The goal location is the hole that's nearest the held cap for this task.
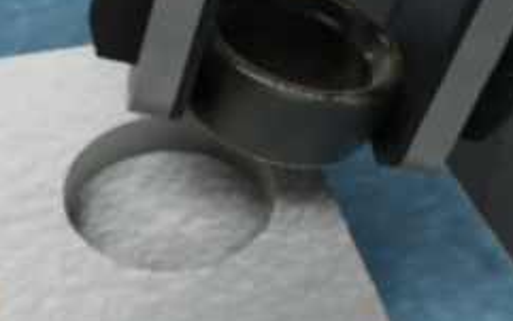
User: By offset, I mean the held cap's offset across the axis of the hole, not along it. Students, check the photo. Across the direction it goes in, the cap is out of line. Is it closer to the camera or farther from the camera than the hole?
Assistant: Farther
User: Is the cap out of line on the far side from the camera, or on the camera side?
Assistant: On the far side from the camera, 8.1 mm.
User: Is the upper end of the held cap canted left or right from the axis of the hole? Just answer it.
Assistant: right
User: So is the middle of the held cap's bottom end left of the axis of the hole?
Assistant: no
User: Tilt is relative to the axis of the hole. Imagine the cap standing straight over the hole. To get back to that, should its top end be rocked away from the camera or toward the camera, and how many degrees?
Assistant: Toward the camera, 5.9 degrees.
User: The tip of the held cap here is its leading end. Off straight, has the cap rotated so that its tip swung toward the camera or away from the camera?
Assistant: Toward the camera
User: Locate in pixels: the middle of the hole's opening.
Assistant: (169, 188)
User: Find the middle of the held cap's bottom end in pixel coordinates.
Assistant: (273, 104)
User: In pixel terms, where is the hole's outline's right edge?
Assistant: (276, 191)
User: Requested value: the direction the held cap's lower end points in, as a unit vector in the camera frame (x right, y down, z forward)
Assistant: [-0.25, 0.76, 0.60]
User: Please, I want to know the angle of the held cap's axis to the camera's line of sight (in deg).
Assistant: 55.5°
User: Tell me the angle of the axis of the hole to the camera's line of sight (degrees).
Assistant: 43.1°
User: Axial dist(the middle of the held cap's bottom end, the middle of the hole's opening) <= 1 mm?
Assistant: no
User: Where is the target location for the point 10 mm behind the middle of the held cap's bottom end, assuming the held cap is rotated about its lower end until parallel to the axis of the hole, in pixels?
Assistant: (277, 46)
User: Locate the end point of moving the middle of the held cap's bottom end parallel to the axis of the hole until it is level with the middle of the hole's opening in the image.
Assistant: (269, 148)
